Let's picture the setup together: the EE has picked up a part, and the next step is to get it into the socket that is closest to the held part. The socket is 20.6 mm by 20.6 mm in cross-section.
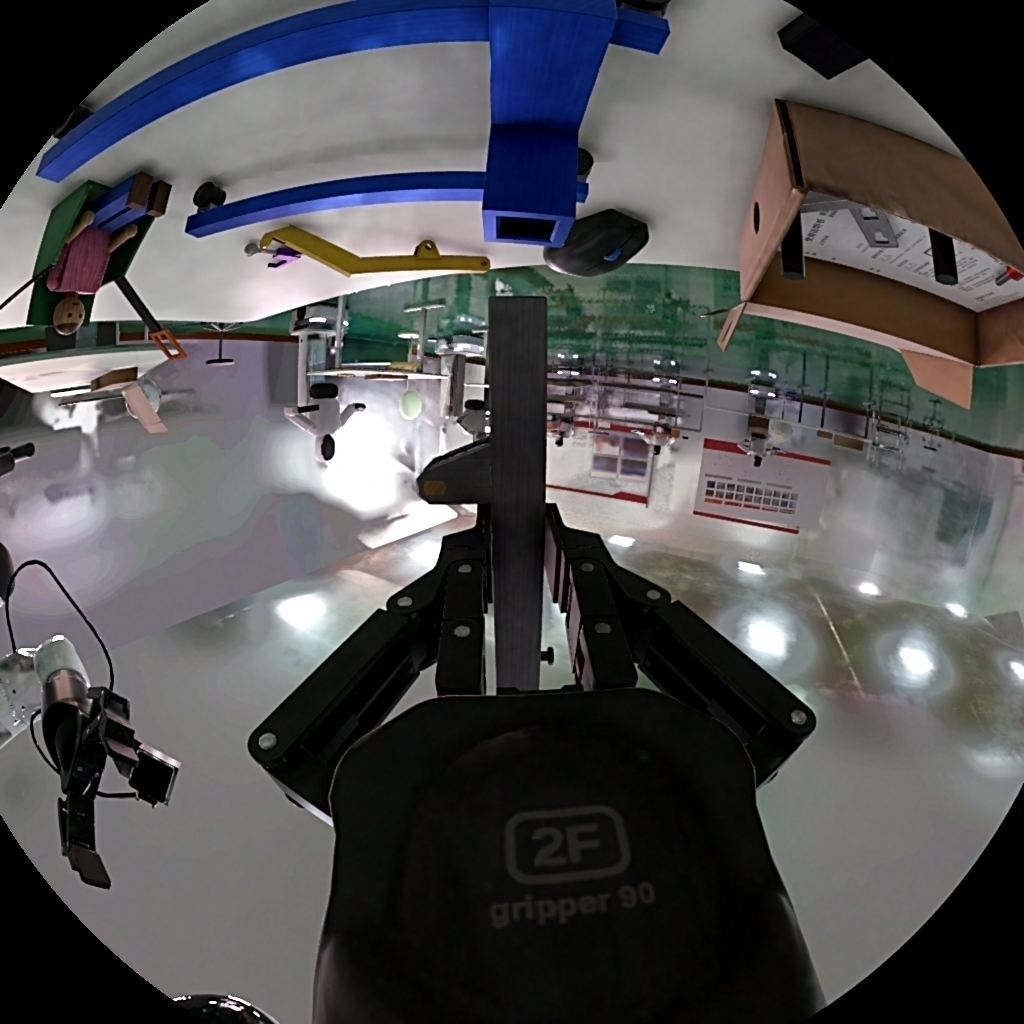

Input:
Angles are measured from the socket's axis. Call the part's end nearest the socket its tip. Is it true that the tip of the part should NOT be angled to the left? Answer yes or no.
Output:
yes

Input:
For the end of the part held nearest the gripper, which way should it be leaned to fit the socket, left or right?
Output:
left

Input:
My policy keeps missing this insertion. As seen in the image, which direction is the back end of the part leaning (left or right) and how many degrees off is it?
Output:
Right, 4 degrees

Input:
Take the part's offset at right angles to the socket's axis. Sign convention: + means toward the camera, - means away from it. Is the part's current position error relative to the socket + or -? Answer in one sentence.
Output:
The error is +.

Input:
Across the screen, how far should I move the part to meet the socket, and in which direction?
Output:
1.7 mm to the right

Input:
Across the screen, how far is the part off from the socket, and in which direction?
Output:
1.7 mm to the left

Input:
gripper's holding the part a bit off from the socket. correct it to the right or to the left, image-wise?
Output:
to the right

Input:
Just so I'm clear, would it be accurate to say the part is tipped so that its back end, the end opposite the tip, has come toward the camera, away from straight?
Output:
No

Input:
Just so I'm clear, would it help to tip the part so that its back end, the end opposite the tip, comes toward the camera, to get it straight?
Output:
Yes
